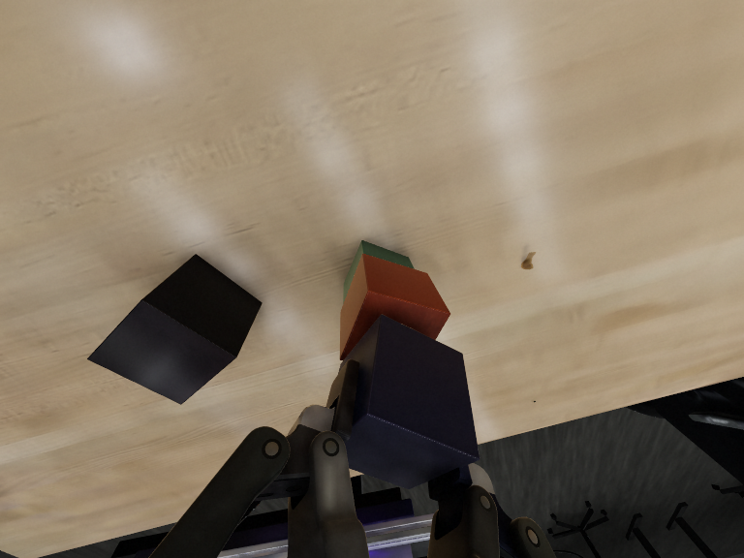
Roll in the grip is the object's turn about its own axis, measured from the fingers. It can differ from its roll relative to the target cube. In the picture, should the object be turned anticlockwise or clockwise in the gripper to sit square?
anticlockwise
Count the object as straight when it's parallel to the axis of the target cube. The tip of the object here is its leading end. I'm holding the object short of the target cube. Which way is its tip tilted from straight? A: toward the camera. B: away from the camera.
A
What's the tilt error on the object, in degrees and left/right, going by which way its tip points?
14° right
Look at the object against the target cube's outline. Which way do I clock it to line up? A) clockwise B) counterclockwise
B
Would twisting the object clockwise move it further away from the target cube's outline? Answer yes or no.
Yes
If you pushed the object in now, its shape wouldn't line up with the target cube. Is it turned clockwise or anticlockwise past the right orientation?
It's turned clockwise past it.
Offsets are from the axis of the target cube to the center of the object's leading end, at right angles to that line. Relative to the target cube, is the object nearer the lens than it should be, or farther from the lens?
Farther
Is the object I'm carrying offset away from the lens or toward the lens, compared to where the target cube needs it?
It's offset away from the lens.
